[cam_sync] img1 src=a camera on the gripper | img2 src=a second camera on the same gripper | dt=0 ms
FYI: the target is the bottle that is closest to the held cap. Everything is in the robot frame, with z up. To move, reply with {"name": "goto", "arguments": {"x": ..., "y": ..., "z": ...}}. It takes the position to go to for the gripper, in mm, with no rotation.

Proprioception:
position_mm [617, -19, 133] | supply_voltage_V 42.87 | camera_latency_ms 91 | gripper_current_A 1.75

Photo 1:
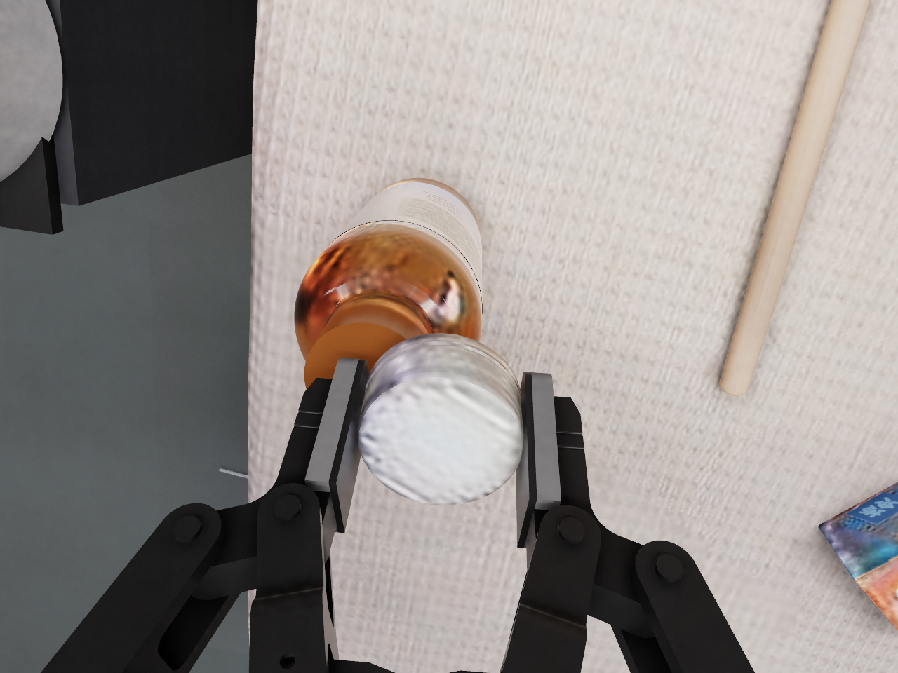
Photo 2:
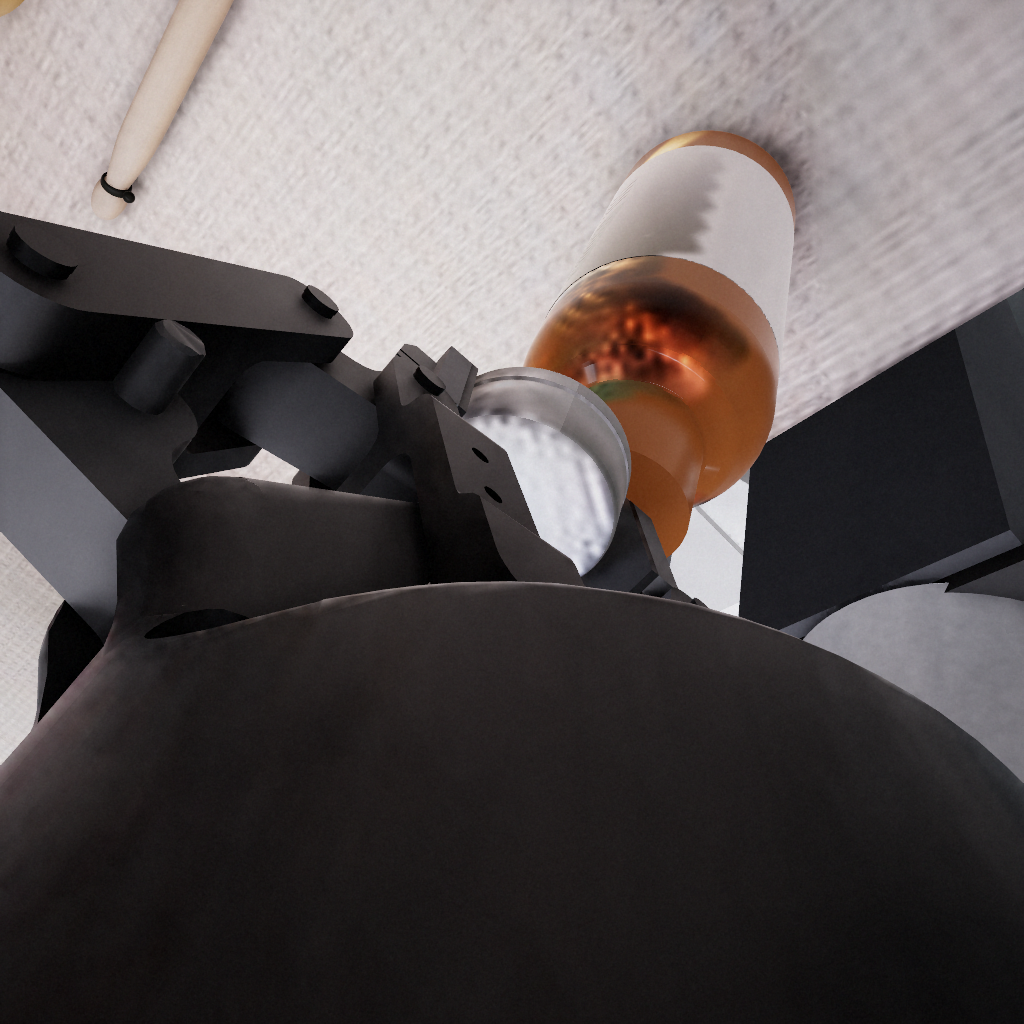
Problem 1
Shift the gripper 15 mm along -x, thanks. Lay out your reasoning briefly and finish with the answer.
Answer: Now at [617, -19, 133]
Move by [-15, 0, 0]
x: 617 - 15 = 602
y: -19 + 0 = -19
z: 133 + 0 = 133
Answer: {"name": "goto", "arguments": {"x": 602, "y": -19, "z": 133}}
